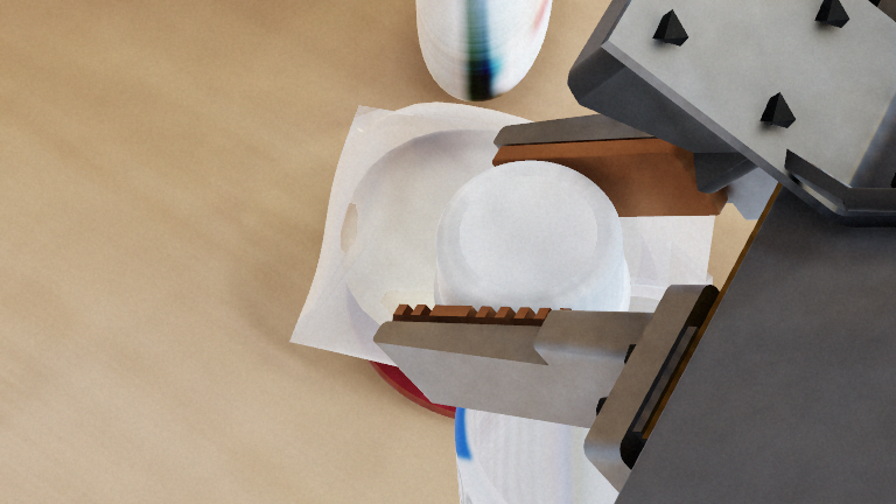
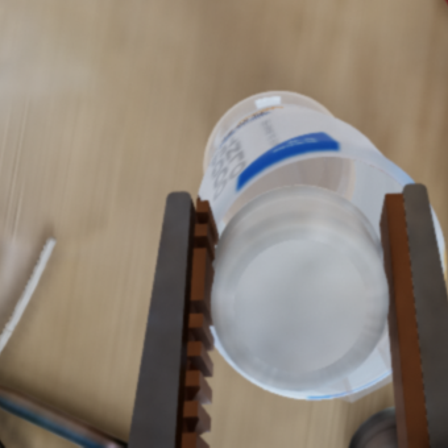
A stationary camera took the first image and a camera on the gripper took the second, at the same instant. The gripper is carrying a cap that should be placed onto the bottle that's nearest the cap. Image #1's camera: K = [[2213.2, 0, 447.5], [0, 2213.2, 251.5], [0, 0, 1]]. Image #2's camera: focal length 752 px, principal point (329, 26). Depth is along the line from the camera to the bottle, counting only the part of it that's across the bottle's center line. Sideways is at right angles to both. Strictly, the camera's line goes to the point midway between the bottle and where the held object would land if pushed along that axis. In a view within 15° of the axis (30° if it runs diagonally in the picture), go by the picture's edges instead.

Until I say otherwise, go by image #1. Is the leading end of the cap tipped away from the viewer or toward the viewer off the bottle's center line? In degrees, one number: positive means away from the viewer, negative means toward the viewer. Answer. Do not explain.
5
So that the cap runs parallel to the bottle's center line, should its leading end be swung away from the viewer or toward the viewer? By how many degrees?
5 degrees toward
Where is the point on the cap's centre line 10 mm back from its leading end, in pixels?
(529, 258)
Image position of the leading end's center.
(532, 292)
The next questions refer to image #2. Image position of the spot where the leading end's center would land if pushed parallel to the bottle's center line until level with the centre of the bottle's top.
(296, 263)
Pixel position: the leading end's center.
(298, 270)
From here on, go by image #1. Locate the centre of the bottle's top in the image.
(638, 297)
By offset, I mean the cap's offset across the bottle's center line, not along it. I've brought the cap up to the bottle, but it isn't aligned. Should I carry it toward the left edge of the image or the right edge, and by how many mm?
The right edge, 16.5 mm
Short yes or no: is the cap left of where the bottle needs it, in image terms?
Yes
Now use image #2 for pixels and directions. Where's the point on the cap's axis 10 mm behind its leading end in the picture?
(299, 289)
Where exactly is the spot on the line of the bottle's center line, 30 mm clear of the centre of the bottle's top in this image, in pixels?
(383, 416)
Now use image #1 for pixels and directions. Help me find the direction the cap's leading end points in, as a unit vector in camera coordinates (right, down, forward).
[0.07, 0.53, 0.84]
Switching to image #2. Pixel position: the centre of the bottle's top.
(349, 335)
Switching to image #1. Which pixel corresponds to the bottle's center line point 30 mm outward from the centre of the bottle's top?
(644, 177)
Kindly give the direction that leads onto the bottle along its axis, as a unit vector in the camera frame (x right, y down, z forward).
[0.04, 0.60, 0.80]
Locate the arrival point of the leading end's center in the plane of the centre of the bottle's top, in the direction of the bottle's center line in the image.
(532, 308)
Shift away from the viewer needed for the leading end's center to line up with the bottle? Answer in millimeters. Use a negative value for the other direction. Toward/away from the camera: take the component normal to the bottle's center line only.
2.5
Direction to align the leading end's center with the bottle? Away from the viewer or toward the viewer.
away
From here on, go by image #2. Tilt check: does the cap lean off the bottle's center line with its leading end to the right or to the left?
right
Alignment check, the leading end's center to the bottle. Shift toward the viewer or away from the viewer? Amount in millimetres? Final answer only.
16.1 mm away
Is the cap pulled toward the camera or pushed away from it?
pulled
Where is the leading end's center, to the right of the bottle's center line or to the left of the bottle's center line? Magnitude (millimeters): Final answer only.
4.3 mm left
